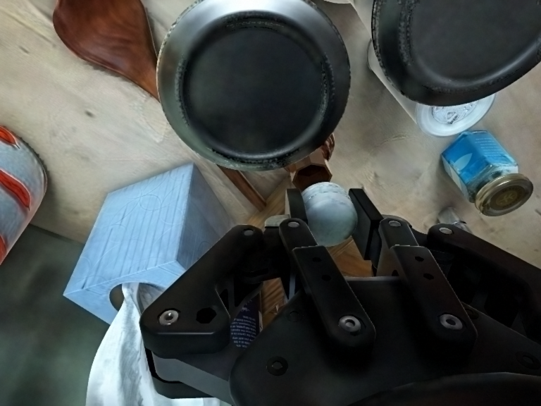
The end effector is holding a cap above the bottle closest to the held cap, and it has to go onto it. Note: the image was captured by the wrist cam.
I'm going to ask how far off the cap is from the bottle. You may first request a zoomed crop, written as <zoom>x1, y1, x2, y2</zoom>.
<zoom>250, 160, 370, 280</zoom>
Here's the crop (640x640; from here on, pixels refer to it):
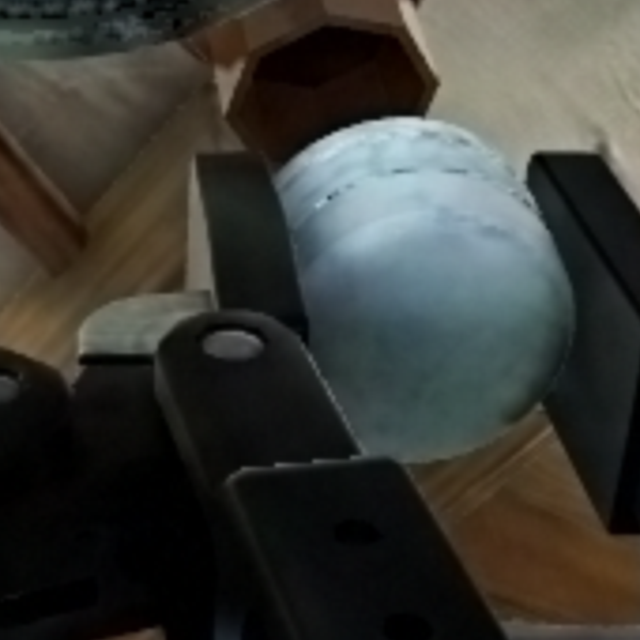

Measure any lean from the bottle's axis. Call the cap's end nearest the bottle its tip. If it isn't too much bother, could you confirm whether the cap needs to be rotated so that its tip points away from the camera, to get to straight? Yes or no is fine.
No

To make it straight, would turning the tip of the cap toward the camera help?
Yes
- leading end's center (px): (389, 245)
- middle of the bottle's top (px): (331, 100)
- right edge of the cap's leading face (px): (532, 203)
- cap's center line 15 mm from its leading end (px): (418, 322)
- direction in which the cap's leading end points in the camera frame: [-0.04, -0.48, 0.88]
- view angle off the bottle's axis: 39.9°
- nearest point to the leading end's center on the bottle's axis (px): (371, 249)
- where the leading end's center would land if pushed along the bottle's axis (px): (348, 96)
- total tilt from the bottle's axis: 13.9°
